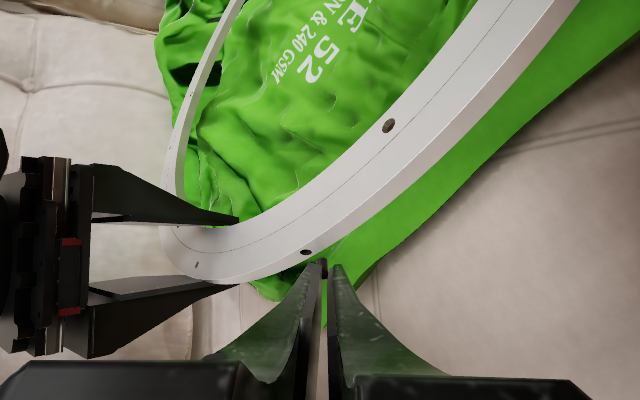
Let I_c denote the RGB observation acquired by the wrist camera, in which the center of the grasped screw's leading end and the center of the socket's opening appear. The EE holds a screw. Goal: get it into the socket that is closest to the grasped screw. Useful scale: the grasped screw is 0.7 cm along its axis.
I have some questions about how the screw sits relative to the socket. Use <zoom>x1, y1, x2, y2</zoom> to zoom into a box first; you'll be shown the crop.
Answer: <zoom>270, 200, 370, 300</zoom>
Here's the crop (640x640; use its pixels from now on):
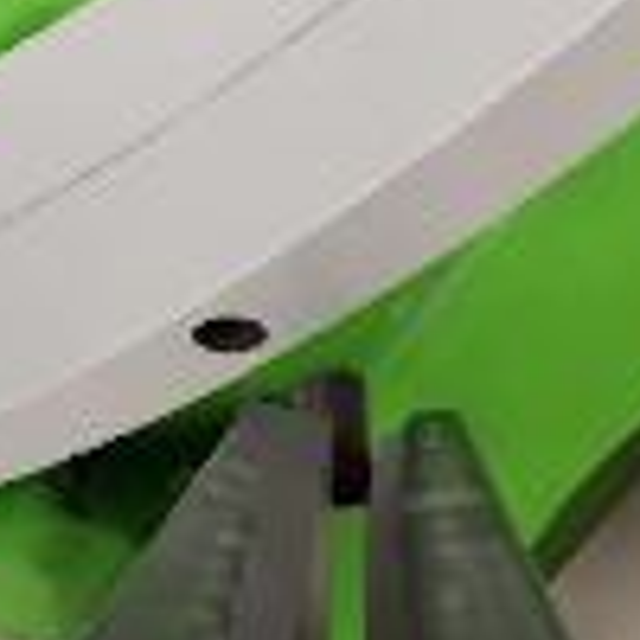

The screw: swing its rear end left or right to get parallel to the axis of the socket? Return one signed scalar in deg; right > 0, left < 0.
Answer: -1

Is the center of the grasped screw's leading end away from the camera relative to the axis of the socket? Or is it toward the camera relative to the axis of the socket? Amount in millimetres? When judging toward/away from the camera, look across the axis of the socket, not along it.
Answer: away, 3.2 mm

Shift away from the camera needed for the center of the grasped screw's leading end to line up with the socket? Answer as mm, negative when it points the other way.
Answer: -3.2

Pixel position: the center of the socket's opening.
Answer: (229, 334)

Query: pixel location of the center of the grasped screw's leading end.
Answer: (332, 388)

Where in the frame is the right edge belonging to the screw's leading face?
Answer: (368, 388)

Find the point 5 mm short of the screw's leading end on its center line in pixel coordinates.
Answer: (335, 461)

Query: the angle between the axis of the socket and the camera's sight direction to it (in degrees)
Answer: 61°

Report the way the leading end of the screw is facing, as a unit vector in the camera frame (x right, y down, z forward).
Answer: [-0.02, -0.75, 0.67]

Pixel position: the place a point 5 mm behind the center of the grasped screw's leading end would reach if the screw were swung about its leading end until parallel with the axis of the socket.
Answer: (333, 466)

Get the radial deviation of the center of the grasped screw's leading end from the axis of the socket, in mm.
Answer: 6.8 mm
